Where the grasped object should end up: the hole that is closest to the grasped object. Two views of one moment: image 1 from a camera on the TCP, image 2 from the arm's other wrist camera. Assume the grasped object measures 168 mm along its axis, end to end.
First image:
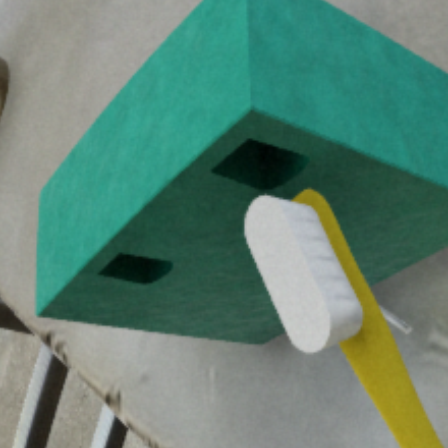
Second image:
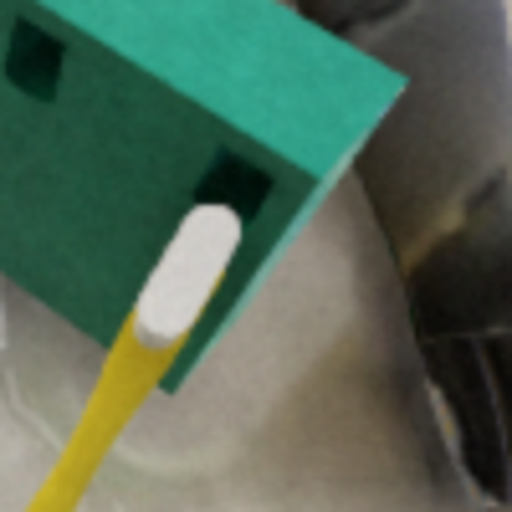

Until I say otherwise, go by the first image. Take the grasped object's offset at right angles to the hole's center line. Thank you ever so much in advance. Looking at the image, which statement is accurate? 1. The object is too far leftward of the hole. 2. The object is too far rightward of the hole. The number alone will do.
2

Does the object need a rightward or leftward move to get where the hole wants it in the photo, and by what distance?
Leftward, 2.6 mm

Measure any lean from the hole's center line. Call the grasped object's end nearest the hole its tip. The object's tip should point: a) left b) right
b

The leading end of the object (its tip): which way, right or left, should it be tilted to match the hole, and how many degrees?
Right, 16°

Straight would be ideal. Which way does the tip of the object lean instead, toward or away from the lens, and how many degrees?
Toward the lens, 2°

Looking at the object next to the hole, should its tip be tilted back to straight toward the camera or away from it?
Its tip should be tilted back away from the camera.
